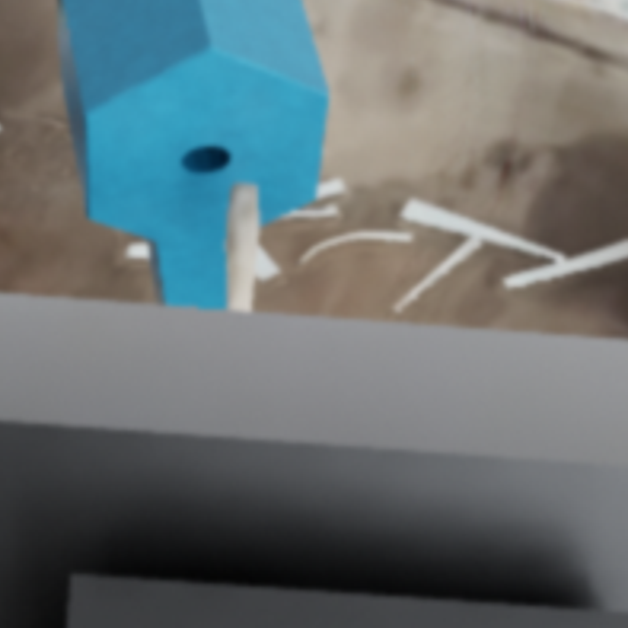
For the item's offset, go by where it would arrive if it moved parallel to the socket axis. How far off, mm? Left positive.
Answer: -4.7 mm

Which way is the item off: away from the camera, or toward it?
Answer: toward

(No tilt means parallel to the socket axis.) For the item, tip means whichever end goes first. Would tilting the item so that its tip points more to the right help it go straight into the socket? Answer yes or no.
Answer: no

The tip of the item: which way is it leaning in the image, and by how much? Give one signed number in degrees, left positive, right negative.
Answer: -12°

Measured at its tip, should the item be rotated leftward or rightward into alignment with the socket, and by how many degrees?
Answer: Leftward, 12°
